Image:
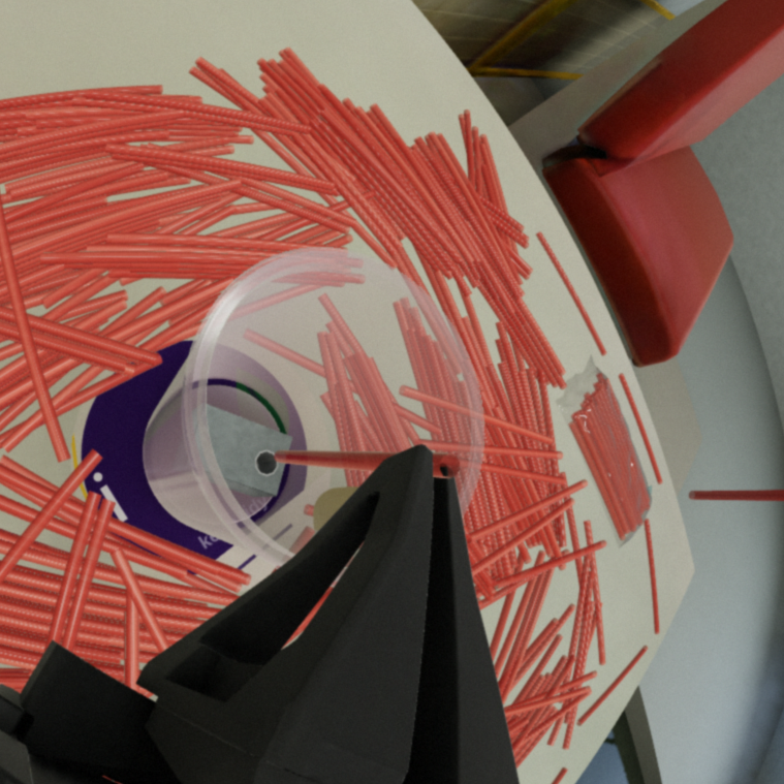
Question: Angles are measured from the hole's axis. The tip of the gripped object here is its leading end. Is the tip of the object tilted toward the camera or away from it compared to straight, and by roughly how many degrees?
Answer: Away from the camera, 8°
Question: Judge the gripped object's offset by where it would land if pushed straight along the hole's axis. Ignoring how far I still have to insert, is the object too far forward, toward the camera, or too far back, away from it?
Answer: It's too far back.
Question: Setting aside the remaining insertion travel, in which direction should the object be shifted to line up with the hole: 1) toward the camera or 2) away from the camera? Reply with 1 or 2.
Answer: 1
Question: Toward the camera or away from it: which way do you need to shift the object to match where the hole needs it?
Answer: Toward
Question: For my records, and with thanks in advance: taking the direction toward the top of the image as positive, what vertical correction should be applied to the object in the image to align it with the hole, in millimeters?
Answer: -2 mm
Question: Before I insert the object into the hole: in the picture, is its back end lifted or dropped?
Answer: Dropped
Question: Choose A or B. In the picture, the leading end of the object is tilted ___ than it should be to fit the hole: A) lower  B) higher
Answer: B
